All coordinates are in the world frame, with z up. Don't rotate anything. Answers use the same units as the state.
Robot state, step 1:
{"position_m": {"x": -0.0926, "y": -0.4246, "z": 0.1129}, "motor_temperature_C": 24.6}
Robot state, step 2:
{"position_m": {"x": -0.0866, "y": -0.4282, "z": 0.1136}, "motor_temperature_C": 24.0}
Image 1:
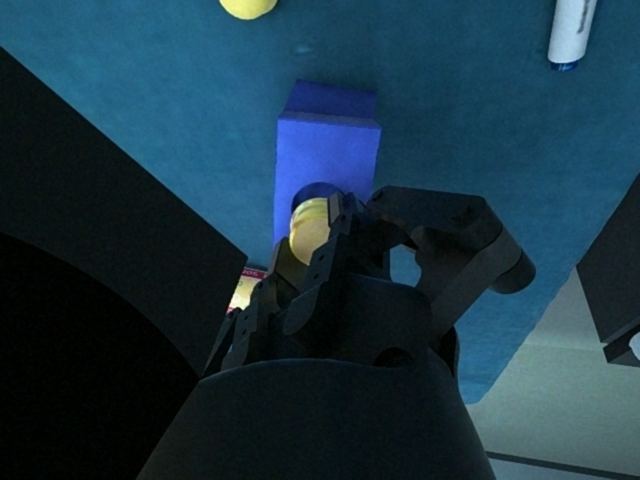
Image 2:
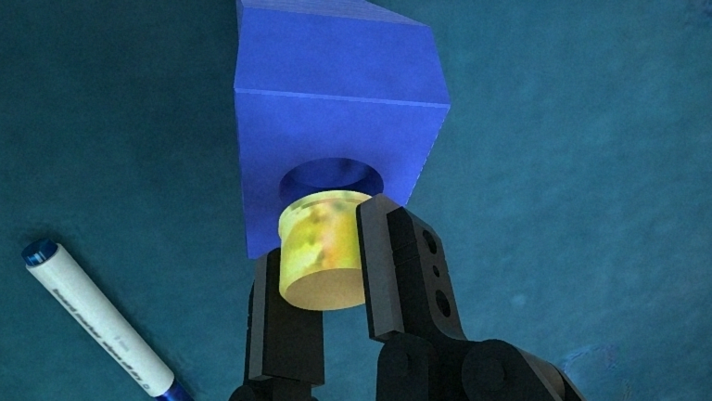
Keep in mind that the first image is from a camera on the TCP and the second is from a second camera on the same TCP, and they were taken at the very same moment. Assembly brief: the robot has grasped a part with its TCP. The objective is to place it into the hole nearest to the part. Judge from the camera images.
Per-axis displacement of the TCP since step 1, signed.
{"x": 0.0060, "y": -0.0036, "z": 0.0007}
